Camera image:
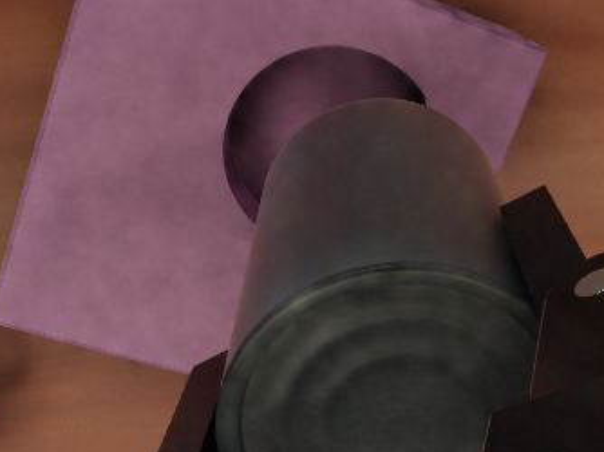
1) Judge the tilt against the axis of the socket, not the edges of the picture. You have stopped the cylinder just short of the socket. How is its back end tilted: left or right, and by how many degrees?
Left, 3.0°

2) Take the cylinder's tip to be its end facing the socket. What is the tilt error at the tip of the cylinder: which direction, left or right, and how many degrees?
Right, 3.0°

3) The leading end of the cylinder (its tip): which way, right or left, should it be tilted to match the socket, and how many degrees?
Left, 3.0°

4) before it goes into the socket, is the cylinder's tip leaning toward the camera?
yes

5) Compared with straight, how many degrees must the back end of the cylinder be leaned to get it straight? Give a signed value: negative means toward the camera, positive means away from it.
-5.6°

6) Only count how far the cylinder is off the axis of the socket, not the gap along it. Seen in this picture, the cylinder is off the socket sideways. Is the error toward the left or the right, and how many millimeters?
Toward the right, 7 mm

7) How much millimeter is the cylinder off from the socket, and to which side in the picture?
7 mm to the right

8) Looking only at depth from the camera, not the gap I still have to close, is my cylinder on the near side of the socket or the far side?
It's on the far side.
